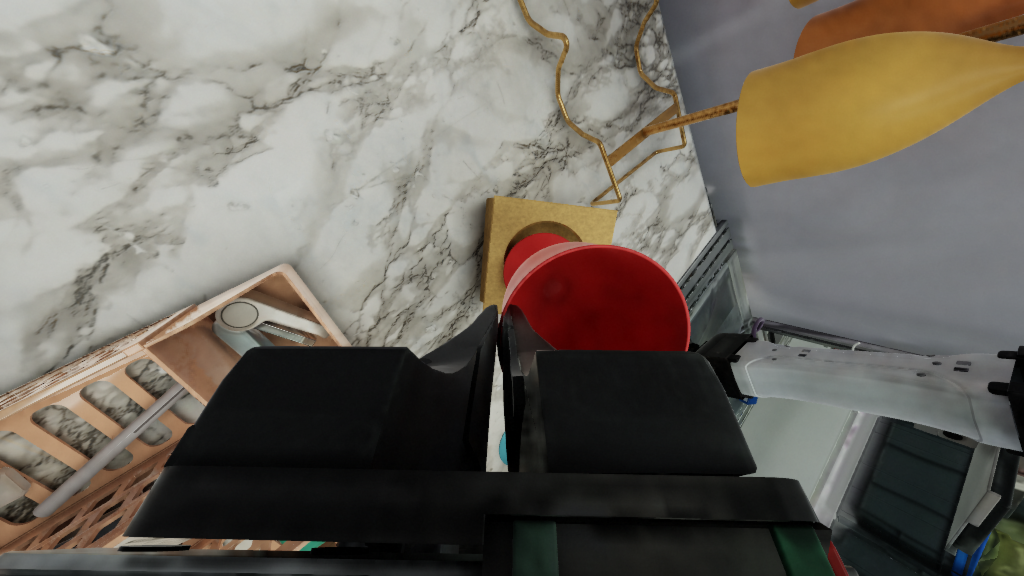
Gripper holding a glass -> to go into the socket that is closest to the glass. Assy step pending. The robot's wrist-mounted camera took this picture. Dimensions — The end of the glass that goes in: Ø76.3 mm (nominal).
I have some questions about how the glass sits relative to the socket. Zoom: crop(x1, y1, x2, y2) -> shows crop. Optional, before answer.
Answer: crop(460, 170, 650, 360)
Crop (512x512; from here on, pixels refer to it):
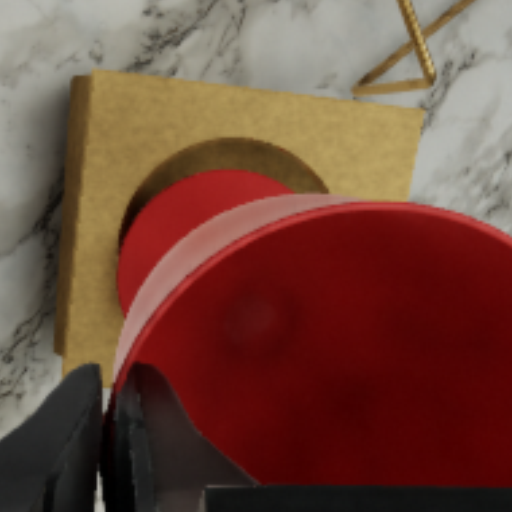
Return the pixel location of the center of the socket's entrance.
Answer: (231, 253)
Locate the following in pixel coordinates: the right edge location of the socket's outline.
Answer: (343, 252)
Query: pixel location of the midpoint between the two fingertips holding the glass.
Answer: (117, 358)
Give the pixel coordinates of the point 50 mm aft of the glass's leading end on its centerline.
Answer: (247, 309)
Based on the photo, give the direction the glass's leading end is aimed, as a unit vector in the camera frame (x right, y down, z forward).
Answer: [-0.04, -0.23, 0.97]
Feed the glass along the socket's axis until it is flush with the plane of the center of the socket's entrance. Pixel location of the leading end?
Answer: (223, 276)
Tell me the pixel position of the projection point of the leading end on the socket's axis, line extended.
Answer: (232, 254)
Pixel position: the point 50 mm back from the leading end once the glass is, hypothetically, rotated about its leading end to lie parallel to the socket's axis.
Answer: (246, 308)
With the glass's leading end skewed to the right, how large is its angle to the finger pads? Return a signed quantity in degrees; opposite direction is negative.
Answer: -3
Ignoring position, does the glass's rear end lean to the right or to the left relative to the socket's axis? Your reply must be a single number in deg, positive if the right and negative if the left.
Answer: 0
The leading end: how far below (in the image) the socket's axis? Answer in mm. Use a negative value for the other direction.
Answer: +8.3
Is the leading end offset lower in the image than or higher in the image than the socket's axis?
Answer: Lower
